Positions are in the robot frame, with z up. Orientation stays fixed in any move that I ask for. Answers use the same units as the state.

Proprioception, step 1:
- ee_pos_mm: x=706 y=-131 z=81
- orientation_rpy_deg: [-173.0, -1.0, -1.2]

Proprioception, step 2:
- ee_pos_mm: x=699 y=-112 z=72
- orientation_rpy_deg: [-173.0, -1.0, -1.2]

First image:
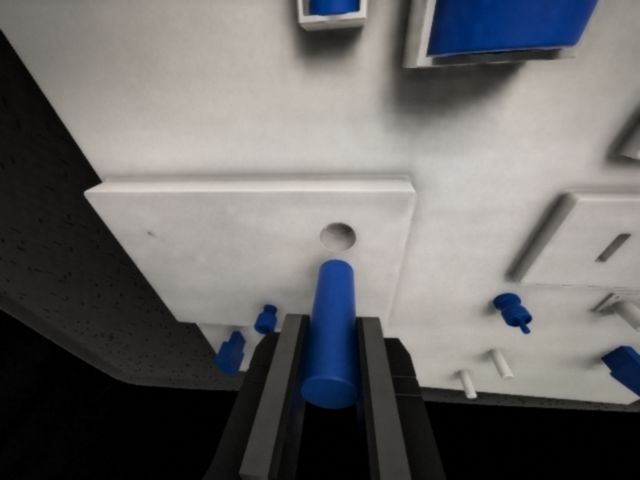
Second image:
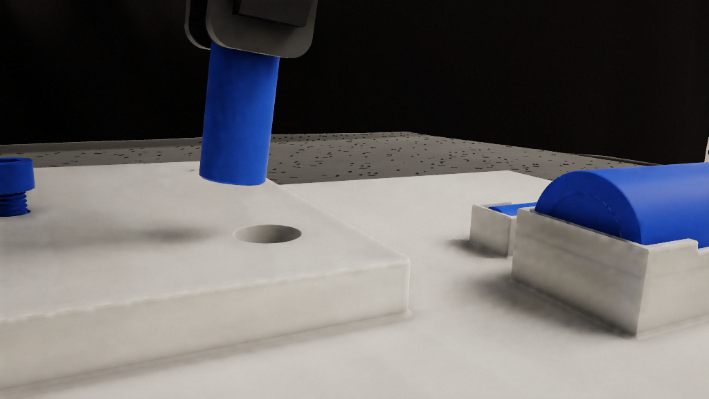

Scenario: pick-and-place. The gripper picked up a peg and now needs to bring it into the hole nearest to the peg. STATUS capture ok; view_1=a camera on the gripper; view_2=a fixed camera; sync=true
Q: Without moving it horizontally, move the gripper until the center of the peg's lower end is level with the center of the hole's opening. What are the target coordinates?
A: x=699 y=-112 z=58
